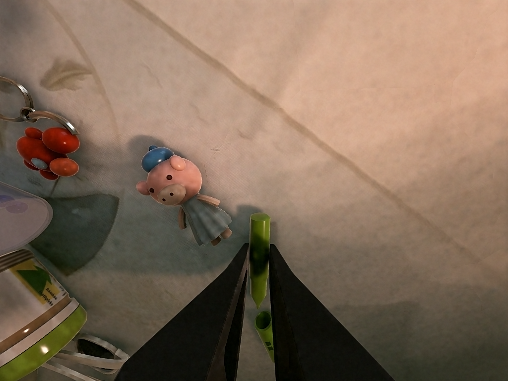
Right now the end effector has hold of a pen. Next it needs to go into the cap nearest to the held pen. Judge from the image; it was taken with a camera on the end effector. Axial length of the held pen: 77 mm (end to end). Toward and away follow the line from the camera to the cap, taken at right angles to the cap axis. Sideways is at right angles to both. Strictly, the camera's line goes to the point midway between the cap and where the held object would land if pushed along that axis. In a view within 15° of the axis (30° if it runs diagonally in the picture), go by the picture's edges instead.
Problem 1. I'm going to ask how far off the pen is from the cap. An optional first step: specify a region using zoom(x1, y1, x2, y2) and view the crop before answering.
zoom(220, 240, 320, 340)
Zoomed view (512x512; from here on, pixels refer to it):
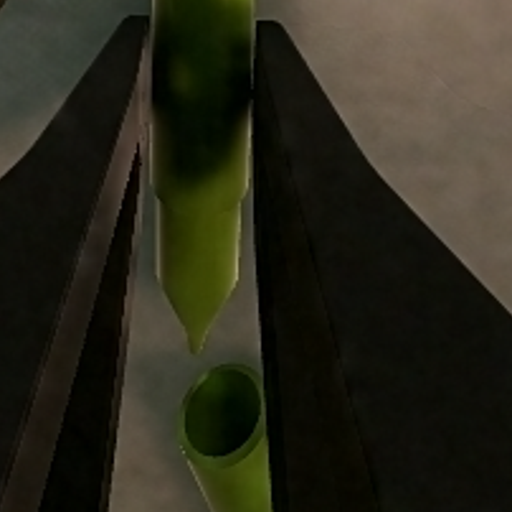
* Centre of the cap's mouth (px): (222, 411)
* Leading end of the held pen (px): (195, 349)
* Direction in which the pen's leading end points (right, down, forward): [-0.01, 0.97, 0.24]
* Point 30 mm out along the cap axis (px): (152, 259)
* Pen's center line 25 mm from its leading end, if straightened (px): (134, 218)
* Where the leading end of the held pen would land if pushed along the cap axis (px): (223, 411)
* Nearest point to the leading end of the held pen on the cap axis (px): (193, 349)

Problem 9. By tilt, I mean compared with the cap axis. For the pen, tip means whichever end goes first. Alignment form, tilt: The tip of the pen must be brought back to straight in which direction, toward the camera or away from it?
The tip must be brought back 10° toward the camera.

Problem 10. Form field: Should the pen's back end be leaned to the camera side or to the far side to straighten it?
The back end should be leaned 10° to the far side.

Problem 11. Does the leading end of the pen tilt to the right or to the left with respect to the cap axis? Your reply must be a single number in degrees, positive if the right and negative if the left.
-20

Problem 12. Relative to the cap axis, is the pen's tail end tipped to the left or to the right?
Right
